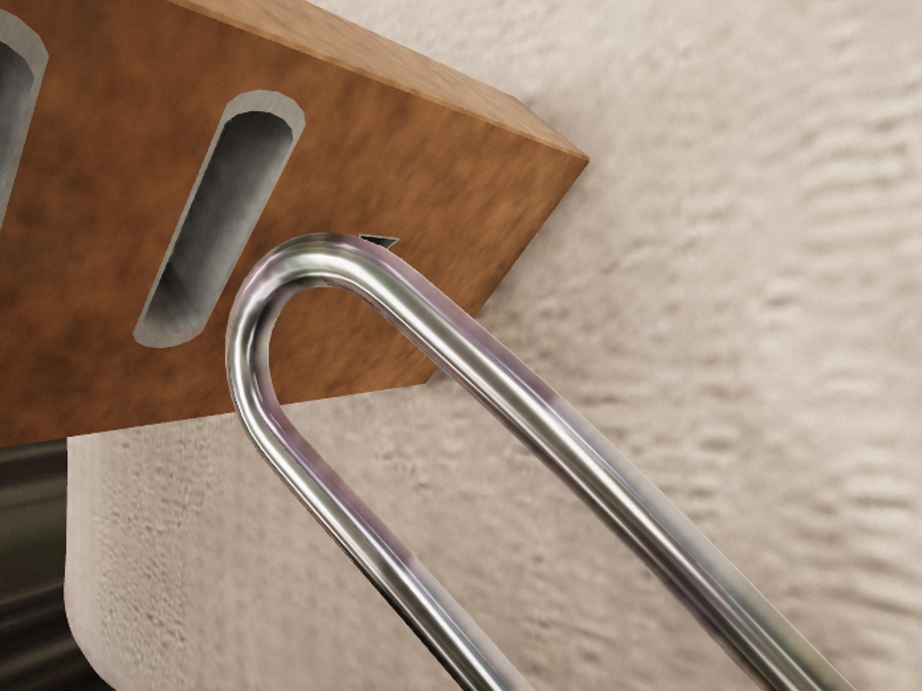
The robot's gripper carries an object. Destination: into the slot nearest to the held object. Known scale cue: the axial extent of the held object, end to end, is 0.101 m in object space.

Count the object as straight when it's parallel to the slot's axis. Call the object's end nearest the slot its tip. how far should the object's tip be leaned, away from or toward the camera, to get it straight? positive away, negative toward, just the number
+12°
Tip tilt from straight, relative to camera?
12° toward the camera.
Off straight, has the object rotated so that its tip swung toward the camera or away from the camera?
Toward the camera
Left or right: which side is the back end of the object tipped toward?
Right
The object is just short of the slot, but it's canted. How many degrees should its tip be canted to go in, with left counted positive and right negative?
-9°
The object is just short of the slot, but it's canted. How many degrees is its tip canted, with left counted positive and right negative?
+9°
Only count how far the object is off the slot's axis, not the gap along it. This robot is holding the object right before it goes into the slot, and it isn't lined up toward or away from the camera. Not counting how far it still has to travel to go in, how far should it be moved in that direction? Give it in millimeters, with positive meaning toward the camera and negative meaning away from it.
-4.2 mm
